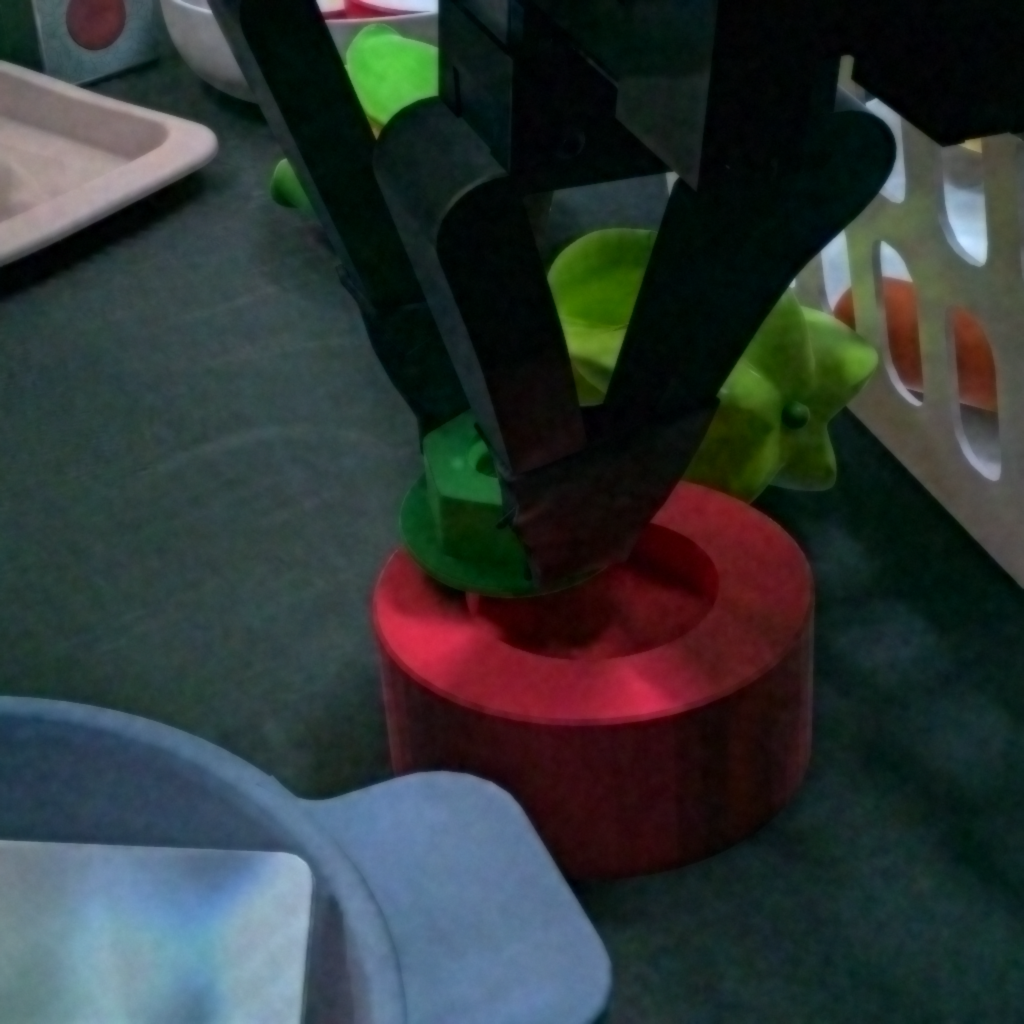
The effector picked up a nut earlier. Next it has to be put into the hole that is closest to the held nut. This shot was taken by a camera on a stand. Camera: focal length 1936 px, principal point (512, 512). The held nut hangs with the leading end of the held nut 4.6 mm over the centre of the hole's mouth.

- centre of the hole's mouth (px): (591, 584)
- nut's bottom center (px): (518, 520)
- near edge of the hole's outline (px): (598, 659)
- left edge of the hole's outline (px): (465, 592)
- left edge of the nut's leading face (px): (399, 528)
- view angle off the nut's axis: 49.7°
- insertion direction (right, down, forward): [0.07, 0.85, 0.53]
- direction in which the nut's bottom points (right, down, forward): [0.07, 0.76, 0.64]
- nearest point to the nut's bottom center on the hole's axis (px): (590, 557)
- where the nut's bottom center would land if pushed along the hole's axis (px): (520, 547)
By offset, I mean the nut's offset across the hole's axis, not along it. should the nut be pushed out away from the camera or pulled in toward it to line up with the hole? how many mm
pulled in toward the camera, 11 mm
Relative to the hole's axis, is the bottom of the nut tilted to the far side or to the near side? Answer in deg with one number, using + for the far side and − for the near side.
8.0
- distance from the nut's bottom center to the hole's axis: 15 mm
